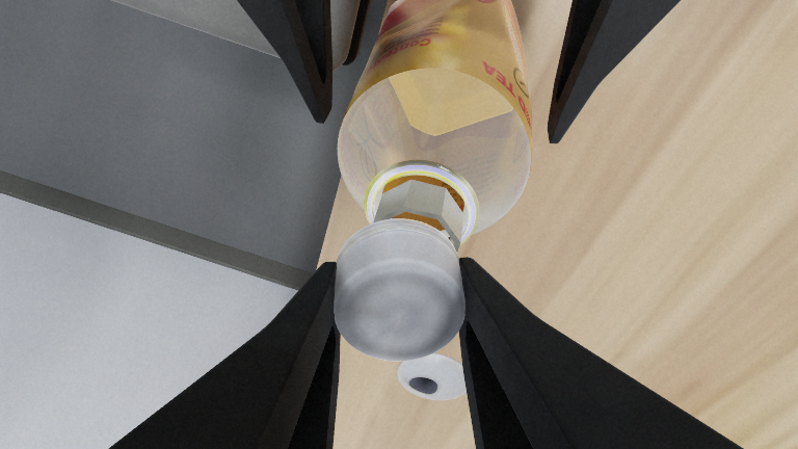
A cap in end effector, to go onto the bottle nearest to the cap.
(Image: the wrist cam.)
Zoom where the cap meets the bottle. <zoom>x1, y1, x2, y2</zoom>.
<zoom>310, 170, 490, 350</zoom>
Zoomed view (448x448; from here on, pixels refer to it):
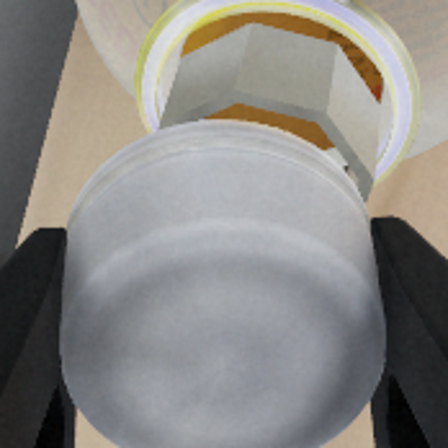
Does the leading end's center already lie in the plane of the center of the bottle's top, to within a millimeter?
no
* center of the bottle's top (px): (257, 186)
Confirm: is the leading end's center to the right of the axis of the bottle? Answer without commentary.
no
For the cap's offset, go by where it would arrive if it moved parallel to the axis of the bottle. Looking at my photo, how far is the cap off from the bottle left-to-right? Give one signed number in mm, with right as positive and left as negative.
-2 mm
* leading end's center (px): (218, 252)
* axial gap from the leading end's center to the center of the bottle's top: 10 mm
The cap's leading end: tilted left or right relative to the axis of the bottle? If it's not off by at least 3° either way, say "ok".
left
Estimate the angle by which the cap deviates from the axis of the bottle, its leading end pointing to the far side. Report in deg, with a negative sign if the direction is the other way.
7
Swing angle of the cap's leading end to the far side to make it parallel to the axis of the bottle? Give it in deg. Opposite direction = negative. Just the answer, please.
-7
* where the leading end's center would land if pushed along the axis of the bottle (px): (233, 189)
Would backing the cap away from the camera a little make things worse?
Yes
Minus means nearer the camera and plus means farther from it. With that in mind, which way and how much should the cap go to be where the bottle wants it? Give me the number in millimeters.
-1 mm
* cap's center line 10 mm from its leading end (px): (221, 319)
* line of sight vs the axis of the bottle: 40°
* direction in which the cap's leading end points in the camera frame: [-0.03, -0.53, 0.85]
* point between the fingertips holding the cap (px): (219, 272)
